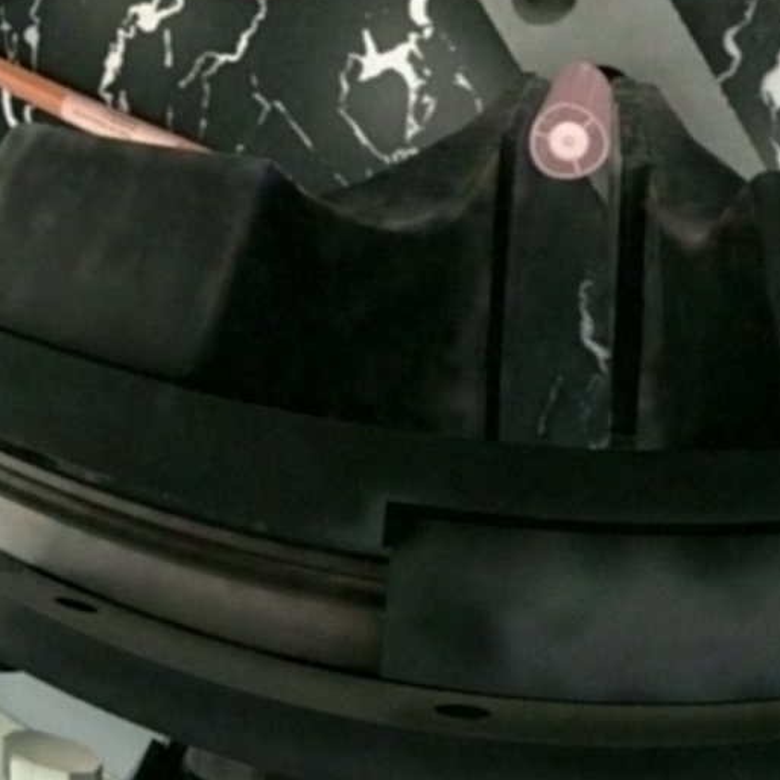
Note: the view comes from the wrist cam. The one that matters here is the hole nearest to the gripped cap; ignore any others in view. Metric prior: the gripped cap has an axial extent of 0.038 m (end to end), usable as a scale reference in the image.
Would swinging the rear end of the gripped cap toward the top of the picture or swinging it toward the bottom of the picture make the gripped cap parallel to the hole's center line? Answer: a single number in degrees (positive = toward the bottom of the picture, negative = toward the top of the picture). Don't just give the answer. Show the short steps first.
Leading end at (581, 90)
30 mm back along its center line: (571, 128)
If it were straight, that would be at (571, 128)
The difference has a component of 0.2 px toward the bottom of the picture
At about 5.72 px/mm, that's 0.2 / 5.72 = 0.0 mm
Its rear end leans asin(0.0 / 30) = 0° that way
So: 0

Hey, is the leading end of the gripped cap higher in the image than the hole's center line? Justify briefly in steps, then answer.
Leading end at (581, 90), hole at (605, 97)
Gap along the axis ≈ 6.3 mm
Pushed straight in, it lands at (582, 84)
Its miss has a component of 13.3 px toward the top of the picture
Scale that way ≈ 4.51 px/mm
Offset = 13.3 / 4.51 = 2.9 mm
So: yes
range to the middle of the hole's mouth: 16.0 cm
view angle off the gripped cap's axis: 13°
